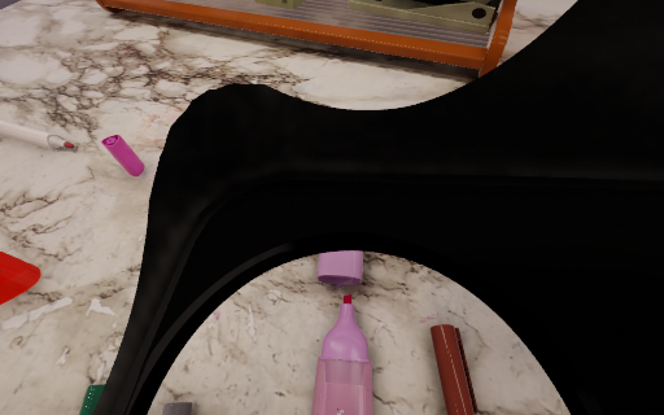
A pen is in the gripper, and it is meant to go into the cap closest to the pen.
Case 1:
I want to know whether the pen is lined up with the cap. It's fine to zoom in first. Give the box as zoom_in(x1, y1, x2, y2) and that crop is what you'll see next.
zoom_in(280, 250, 410, 380)
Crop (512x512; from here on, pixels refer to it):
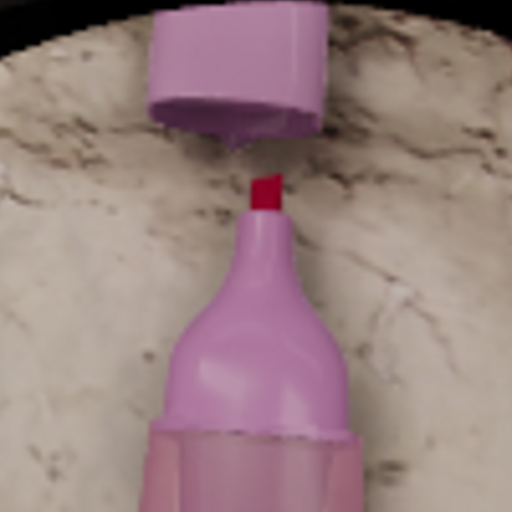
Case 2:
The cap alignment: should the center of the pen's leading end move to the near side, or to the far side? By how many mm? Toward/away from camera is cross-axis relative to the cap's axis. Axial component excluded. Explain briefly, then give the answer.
Leading end at [267, 173], cap at [233, 119]
Gap along the axis ≈ 6.3 mm
Pushed straight in, it lands at [270, 126]
Its miss has a component of 3.9 px to the far side
Scale that way ≈ 2.43 px/mm
Offset = 3.9 / 2.43 = 1.6 mm
So: near side, 1.6 mm
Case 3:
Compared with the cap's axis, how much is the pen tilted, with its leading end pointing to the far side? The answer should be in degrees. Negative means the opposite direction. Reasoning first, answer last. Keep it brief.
If it were straight, the pen would be seen about 74° from end-on
It's seen about 73° from end-on
Its tail end leans 74 - 73 = 1° to the near side, so its leading end points to the far side
So: 1
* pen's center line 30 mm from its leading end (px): [255, 427]
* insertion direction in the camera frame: [0.09, -0.84, 0.53]
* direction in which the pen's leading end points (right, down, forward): [0.08, -0.83, 0.55]
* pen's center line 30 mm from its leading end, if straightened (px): [251, 428]
